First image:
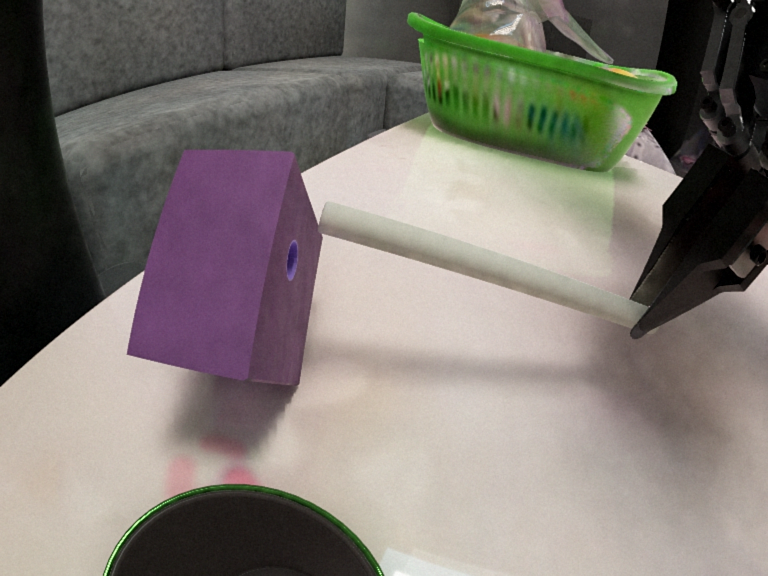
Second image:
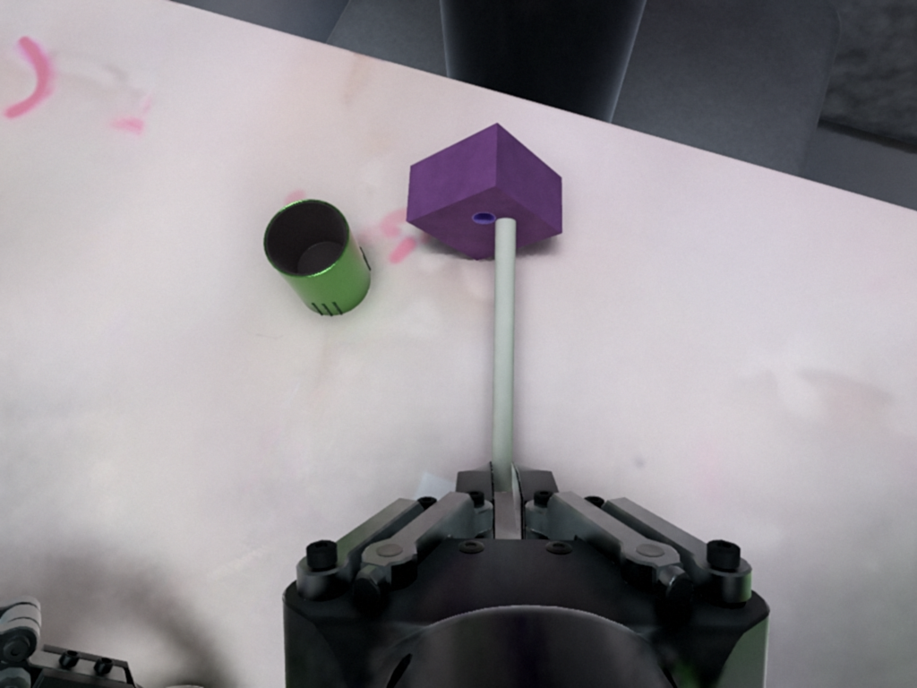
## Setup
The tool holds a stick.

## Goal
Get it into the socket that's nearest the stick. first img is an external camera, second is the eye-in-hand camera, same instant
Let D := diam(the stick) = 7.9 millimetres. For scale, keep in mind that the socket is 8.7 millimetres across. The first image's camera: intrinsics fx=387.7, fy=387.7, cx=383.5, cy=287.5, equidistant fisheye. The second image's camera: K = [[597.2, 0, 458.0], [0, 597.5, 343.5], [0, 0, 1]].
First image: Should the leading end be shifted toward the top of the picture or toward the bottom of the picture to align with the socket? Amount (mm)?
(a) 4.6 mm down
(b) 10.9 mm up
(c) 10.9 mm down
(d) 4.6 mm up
c

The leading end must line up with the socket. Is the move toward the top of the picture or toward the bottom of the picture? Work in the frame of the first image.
Down

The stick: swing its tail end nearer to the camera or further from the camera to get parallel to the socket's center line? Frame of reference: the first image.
Nearer

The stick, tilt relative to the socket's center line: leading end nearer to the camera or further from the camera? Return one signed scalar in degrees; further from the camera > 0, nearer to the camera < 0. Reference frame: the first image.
-6

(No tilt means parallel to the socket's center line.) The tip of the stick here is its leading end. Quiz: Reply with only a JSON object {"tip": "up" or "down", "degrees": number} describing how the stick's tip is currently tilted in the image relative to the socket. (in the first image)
{"tip": "up", "degrees": 10}

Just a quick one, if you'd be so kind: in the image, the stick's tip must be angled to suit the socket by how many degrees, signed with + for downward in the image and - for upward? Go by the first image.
+10°

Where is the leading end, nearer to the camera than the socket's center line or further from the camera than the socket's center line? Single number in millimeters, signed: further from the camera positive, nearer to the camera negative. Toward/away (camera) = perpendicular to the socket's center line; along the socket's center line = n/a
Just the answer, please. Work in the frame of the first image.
3.7

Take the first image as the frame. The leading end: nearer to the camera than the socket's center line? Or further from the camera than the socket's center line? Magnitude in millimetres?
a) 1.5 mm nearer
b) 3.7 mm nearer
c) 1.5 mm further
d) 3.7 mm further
d
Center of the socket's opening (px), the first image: [292, 260]
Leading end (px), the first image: [322, 216]
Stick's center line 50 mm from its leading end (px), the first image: [513, 273]
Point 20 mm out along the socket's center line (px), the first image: [378, 269]
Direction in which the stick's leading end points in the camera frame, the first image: [-0.96, -0.27, -0.11]
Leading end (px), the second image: [505, 220]
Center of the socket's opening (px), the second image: [484, 218]
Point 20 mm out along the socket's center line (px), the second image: [482, 263]
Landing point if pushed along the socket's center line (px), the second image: [505, 209]
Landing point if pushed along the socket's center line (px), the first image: [301, 214]
